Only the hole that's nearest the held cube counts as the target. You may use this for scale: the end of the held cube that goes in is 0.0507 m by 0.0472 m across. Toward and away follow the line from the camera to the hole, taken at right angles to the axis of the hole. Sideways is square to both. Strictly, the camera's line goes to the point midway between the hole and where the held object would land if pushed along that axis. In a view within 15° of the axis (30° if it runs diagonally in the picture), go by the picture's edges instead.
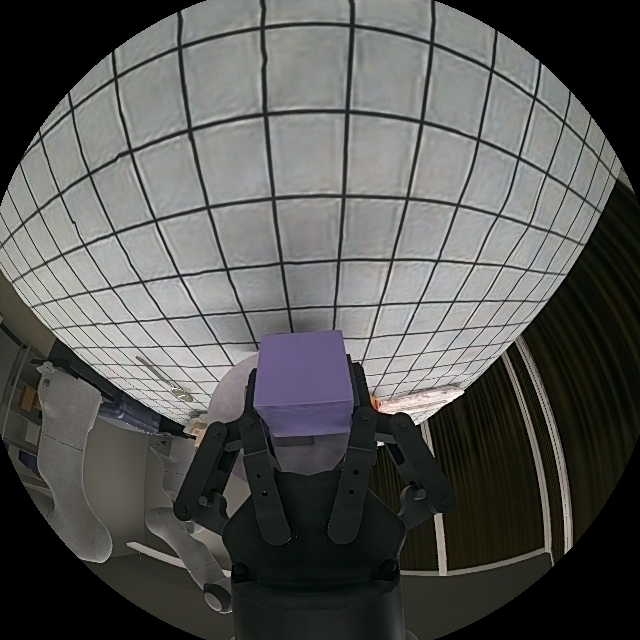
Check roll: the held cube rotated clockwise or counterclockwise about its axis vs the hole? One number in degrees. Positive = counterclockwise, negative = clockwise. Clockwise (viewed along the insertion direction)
0
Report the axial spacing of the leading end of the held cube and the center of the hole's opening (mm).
13.2
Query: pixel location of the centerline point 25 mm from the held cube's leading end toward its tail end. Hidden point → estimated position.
(307, 387)
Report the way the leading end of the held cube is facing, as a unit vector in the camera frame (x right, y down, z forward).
[0.05, 0.73, 0.69]
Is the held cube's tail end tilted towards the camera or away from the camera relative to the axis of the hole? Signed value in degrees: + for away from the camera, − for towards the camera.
9
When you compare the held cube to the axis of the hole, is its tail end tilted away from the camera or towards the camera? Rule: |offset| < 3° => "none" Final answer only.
away
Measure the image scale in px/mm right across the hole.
1.3
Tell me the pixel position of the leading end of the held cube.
(310, 404)
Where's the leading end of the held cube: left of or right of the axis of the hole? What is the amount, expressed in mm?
25.6 mm right
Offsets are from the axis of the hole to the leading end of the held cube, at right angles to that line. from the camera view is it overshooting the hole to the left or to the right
to the right
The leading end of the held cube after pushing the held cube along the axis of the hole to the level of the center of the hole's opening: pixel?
(311, 409)
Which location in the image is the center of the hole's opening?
(276, 414)
